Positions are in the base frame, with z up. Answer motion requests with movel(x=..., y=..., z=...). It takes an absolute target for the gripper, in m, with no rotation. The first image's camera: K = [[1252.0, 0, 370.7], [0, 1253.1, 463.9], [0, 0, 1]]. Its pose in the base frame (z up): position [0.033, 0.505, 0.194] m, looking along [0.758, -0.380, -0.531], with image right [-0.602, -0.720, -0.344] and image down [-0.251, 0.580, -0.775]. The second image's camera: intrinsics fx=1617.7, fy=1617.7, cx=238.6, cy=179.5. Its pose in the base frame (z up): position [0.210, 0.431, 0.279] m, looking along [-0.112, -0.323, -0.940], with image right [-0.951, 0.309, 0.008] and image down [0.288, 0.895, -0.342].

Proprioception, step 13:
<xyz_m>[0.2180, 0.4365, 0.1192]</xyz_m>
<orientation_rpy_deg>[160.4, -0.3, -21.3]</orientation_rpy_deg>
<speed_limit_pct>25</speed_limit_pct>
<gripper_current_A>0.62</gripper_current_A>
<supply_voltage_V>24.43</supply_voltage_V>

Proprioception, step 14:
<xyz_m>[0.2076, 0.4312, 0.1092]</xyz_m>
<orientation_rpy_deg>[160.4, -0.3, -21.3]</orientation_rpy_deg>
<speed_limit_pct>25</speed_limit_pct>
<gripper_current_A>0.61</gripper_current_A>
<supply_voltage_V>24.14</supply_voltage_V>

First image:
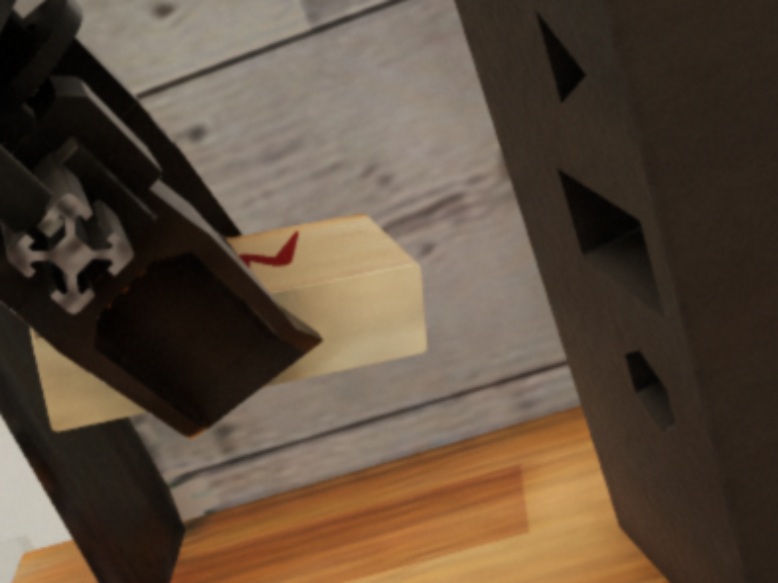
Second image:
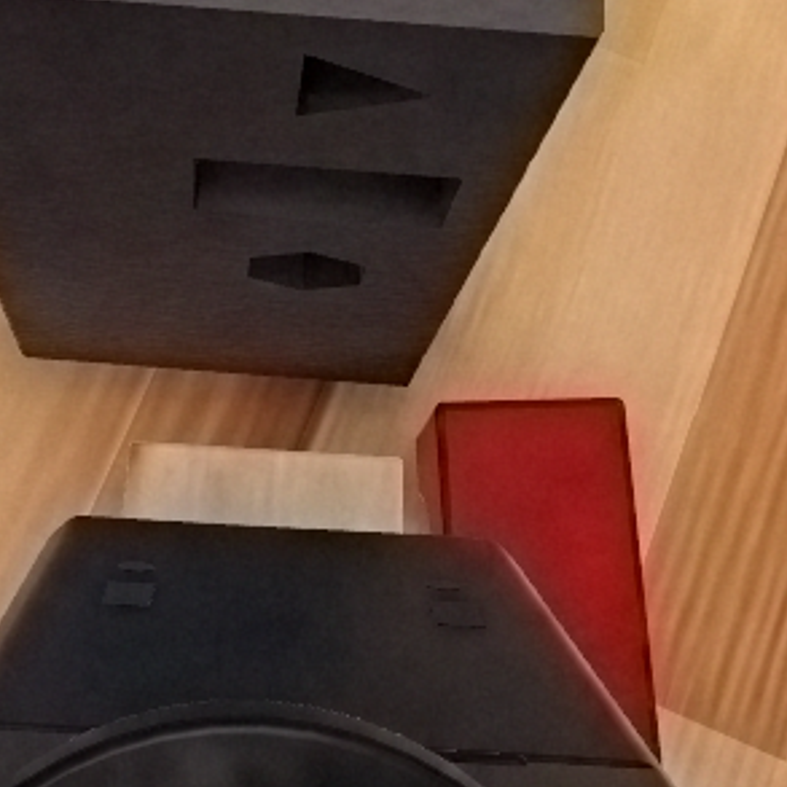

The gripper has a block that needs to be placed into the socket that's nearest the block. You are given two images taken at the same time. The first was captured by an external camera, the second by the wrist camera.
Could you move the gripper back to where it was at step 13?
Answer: movel(x=0.2180, y=0.4365, z=0.1192)
